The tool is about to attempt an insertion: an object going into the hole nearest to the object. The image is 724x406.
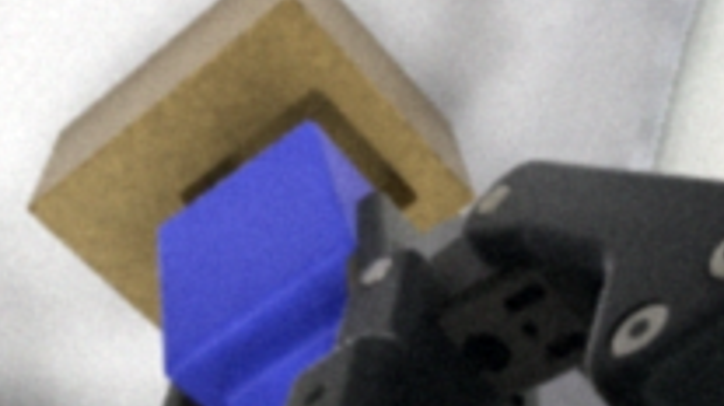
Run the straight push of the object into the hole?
No. Tilt the object's tail end 7.1° to the left and 5.2° toward the viewer, pivoting on its leading end. Turn it 3.7° anticlockwise, as seen from its tail end. Shift the object 3 mm to the right and 3 mm away from the viewer. Then guide it straight in.
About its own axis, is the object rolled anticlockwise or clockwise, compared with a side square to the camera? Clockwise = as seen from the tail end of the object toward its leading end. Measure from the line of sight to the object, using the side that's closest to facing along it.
Anticlockwise
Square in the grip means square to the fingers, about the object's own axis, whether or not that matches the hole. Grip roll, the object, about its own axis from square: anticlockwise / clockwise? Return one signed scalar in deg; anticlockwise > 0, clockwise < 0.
-4.0
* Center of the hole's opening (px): [299, 197]
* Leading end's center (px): [282, 225]
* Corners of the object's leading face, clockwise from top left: [152, 226], [309, 113], [406, 223], [258, 326]
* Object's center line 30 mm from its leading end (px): [306, 331]
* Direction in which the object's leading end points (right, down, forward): [-0.17, -0.45, 0.88]
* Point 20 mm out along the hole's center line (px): [300, 249]
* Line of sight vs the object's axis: 35.8°
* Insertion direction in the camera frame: [-0.05, -0.38, 0.93]
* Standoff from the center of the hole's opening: 15 mm
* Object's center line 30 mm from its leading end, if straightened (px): [283, 319]
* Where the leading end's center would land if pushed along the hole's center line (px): [282, 186]
